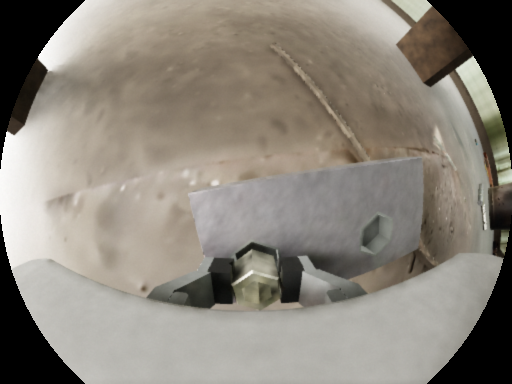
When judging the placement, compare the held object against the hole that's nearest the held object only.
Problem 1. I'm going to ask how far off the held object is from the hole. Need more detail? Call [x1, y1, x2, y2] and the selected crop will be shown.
[190, 220, 300, 330]
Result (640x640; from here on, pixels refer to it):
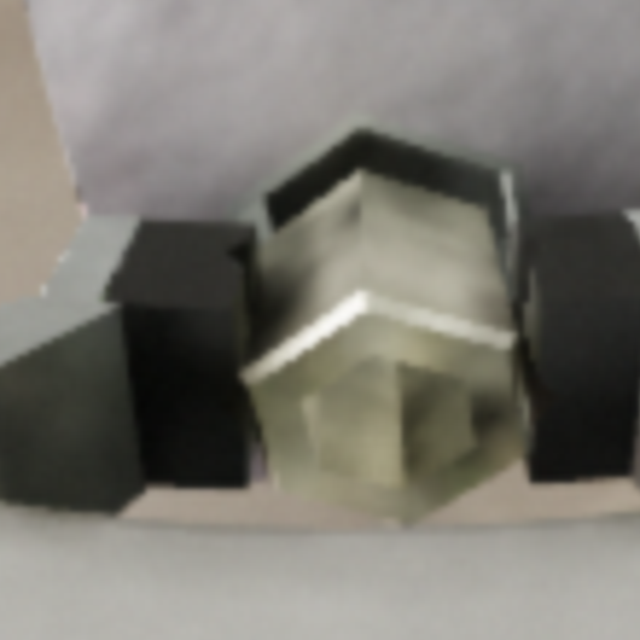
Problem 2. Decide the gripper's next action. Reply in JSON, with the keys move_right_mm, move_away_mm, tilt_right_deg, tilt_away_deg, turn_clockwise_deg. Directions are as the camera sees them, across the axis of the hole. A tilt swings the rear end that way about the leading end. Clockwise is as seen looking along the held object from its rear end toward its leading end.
{"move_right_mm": 0.3, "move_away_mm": -1.9, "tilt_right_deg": -1, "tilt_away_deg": 1, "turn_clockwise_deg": 0}
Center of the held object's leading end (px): (383, 281)
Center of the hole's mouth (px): (386, 260)
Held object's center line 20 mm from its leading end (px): (389, 410)
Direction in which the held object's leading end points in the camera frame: [-0.02, -0.11, 0.99]
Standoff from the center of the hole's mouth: 1 mm
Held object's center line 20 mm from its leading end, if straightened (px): (386, 415)
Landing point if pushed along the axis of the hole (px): (383, 278)
